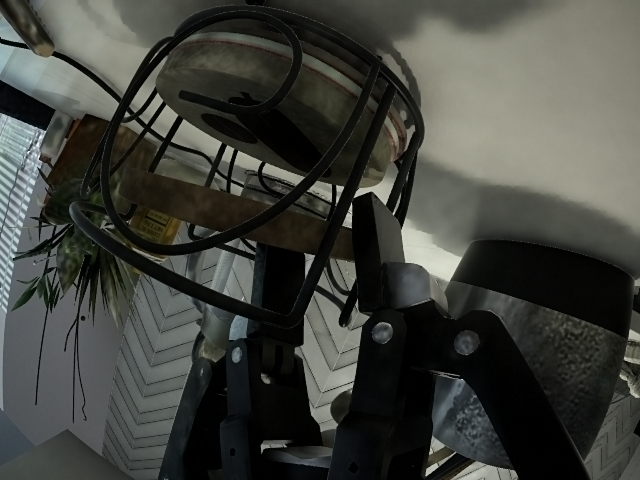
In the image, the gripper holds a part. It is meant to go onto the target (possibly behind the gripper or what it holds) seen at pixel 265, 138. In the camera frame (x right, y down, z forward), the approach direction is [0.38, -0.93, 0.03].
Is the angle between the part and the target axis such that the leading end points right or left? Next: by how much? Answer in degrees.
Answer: Left, 7°
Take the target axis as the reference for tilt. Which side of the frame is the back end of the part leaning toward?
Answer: Right
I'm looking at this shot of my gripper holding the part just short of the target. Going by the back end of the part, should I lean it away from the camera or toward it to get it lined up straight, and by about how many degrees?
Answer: Toward the camera, 3°
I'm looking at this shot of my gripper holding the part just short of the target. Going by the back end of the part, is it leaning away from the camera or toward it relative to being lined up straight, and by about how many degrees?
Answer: Away from the camera, 3°
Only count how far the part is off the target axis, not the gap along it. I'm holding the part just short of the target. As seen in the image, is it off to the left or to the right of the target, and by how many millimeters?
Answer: To the right, 4.9 mm
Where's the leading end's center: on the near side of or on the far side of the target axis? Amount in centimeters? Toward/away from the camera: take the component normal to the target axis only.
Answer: Near side, 0.22 cm
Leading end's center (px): (250, 200)
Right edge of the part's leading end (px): (366, 233)
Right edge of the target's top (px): (371, 188)
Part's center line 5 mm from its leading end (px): (247, 213)
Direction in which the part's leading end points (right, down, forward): [0.27, -0.96, -0.05]
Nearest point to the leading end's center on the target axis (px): (239, 196)
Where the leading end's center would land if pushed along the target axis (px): (276, 141)
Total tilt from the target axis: 8°
